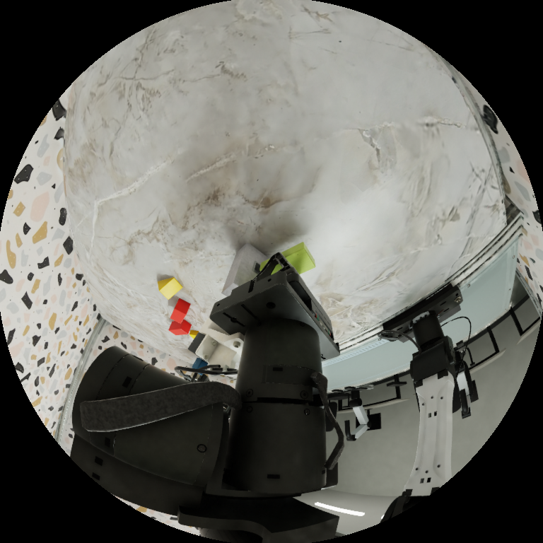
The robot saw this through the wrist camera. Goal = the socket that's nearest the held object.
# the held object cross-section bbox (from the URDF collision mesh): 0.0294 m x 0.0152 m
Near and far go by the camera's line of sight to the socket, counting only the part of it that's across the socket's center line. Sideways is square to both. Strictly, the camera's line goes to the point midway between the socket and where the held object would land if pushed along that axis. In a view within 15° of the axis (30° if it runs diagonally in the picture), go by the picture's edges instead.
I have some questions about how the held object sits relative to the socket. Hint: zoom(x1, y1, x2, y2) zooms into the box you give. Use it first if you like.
zoom(230, 210, 330, 310)
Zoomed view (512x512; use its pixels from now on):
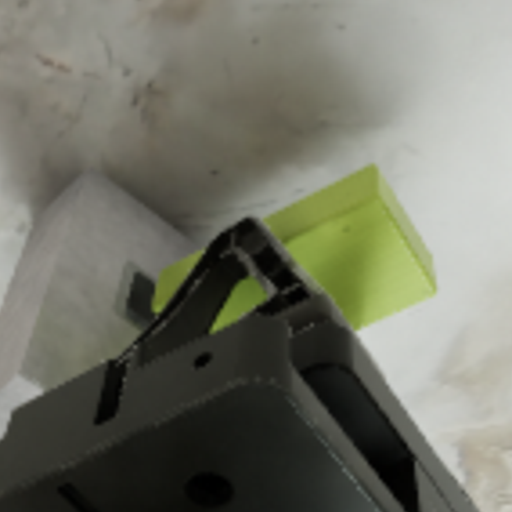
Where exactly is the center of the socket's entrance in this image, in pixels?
x=177, y=324
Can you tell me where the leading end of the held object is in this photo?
x=189, y=331
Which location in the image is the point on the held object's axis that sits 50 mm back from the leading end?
x=375, y=243
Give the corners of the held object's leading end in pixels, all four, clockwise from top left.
x=158, y=269, x=225, y=353, x=220, y=393, x=148, y=307
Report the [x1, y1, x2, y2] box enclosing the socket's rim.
[124, 268, 226, 380]
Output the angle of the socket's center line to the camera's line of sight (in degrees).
53 degrees
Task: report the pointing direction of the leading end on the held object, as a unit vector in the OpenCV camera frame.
[-0.83, 0.39, 0.40]
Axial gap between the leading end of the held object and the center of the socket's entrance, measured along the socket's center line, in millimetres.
5 mm
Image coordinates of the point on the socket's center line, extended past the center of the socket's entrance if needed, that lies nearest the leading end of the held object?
x=190, y=314
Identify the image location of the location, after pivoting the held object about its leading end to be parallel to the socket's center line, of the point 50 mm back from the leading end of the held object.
x=343, y=218
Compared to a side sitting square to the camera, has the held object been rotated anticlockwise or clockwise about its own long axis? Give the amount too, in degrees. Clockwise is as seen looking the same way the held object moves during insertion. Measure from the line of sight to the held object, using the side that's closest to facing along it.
Anticlockwise, 31 degrees
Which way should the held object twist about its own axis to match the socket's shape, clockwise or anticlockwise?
Anticlockwise
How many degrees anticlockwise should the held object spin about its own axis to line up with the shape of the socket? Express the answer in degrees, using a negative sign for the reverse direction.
5
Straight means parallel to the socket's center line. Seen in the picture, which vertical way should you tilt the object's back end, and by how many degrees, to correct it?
Up, 10°
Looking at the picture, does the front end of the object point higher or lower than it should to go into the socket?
higher
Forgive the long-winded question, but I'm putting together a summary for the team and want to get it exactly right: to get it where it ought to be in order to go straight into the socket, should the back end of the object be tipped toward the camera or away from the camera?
Toward
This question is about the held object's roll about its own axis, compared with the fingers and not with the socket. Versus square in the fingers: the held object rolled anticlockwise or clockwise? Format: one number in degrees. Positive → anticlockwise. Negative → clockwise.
0
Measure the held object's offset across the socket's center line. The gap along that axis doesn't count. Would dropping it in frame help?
No
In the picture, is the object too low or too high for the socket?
It's too low in the picture.
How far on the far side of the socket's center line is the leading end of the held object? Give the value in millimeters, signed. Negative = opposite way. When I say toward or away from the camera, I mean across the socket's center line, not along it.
-4
